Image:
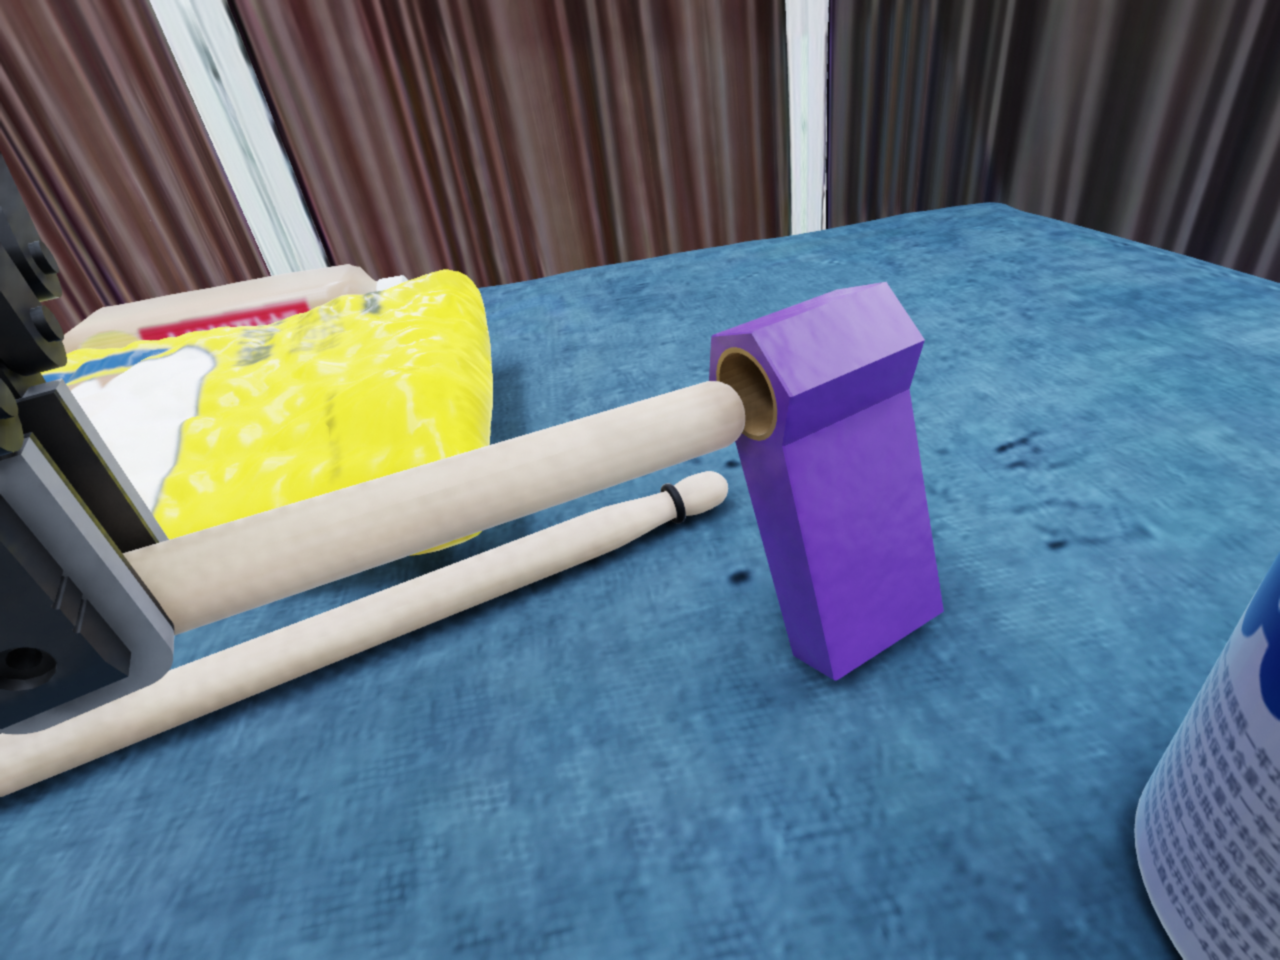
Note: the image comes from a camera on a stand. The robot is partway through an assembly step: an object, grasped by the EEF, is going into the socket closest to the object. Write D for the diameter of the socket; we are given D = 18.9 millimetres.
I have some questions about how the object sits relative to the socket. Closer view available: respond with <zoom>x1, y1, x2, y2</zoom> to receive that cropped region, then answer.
<zoom>550, 250, 890, 590</zoom>
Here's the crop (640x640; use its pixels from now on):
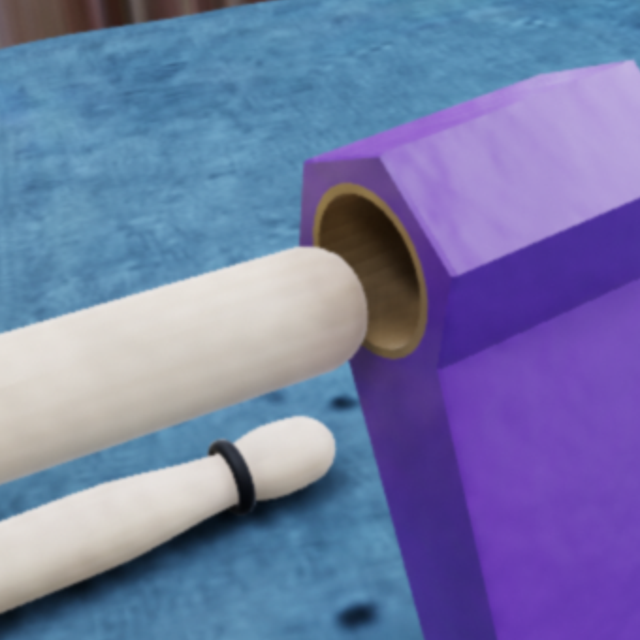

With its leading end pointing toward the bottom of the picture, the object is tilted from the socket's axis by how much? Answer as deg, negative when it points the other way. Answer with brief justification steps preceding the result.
Leading end at [346, 299]
30 mm back along its center line: [123, 369]
If it were straight, that would be at [126, 391]
The difference has a component of 21.6 px toward the top of the picture
At about 9.17 px/mm, that's 21.6 / 9.17 = 2.4 mm
Its back end leans asin(2.4 / 30) = 5° that way, so its leading end points toward the bottom of the picture
Answer: 5

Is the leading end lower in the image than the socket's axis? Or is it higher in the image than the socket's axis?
Lower

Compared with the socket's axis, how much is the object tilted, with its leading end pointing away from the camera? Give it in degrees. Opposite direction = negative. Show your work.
If it were straight, the object would be seen about 59° from end-on
It's seen about 57° from end-on
Its back end leans 59 - 57 = 2° nearer to the camera, so its leading end points further from the camera
Answer: 2

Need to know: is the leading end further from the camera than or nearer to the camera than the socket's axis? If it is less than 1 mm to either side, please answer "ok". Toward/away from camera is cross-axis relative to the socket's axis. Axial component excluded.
Further

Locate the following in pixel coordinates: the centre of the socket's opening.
[367, 272]

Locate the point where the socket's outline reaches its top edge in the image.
[336, 196]

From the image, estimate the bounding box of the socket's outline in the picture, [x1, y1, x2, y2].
[318, 193, 420, 349]

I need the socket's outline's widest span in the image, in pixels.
164 px

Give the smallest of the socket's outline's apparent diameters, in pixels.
88 px

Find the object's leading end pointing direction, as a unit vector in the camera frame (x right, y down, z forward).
[0.87, -0.30, 0.40]

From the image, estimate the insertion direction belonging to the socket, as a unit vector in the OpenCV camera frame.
[0.86, -0.38, 0.35]

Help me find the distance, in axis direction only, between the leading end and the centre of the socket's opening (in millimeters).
1.7 mm

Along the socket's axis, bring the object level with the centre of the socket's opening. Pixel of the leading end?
[358, 294]

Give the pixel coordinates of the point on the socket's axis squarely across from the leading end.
[355, 277]
